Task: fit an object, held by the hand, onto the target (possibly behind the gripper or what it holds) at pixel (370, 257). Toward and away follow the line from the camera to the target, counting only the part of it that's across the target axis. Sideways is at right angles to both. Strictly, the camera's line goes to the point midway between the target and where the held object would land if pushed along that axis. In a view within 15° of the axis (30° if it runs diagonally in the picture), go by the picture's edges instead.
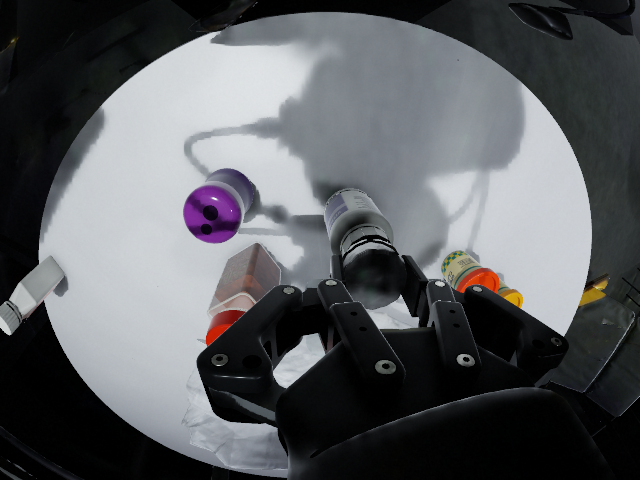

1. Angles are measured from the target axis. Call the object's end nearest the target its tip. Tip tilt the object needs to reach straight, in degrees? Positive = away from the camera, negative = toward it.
-11°
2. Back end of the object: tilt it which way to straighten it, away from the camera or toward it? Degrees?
Away from the camera, 11°
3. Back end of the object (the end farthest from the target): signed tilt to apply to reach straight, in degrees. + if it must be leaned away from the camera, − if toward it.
11°
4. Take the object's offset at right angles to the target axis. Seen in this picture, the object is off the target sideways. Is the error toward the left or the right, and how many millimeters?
Toward the left, 2.7 mm
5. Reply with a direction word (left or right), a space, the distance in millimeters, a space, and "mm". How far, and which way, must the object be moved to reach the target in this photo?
right 2.7 mm
